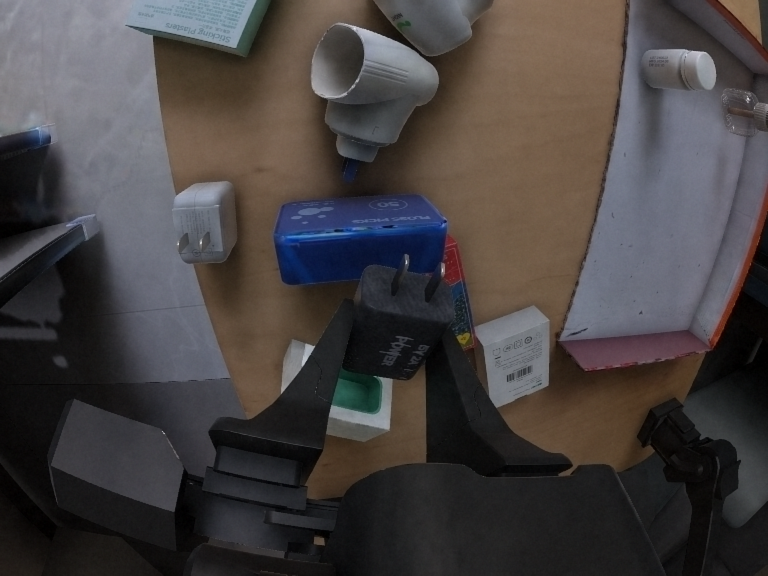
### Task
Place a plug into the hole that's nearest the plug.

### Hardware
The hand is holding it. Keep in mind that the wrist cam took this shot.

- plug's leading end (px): (377, 356)
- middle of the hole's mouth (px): (351, 389)
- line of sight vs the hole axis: 29 degrees
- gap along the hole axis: 56 mm
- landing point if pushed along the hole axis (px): (334, 392)
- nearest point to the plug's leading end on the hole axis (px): (397, 352)
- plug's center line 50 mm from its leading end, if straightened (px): (439, 302)

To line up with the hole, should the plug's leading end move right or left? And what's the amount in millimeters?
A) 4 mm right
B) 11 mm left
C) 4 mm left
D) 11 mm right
D

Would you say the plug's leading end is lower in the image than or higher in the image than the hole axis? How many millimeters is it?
lower, 4 mm

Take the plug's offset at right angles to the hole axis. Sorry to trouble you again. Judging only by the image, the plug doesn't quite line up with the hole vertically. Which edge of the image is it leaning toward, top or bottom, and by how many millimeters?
Bottom, 4 mm

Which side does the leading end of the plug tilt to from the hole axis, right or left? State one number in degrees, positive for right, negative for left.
+11

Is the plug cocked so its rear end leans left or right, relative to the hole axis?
left

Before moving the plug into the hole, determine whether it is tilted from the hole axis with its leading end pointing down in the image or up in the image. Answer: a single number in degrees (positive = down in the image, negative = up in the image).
+6

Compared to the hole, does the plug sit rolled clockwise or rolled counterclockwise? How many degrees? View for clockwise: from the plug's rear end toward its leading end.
counterclockwise, 1 degree

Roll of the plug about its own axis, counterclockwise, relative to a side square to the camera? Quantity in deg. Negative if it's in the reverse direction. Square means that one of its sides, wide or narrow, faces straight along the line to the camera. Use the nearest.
+21
